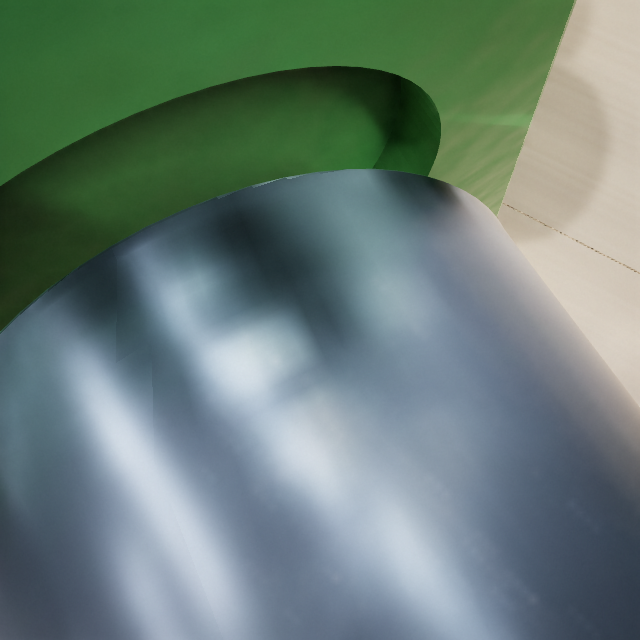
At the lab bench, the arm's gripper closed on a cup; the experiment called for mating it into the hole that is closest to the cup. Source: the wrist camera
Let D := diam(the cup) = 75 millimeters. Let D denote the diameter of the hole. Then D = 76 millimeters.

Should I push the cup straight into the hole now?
No. Tilt the cup's back end 2° to the right and 24° further from the camera, pivoting on its leading end. Shift the cup 0.7 mm nearer to the camera. Then guide it straight in.
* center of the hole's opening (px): x=206, y=285
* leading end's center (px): x=274, y=414
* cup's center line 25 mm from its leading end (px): x=365, y=598
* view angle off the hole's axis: 70°
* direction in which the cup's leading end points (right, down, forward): [-0.44, -0.69, 0.57]
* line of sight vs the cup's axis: 62°
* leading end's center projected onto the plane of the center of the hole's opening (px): x=206, y=287
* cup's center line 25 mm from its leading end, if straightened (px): x=369, y=588
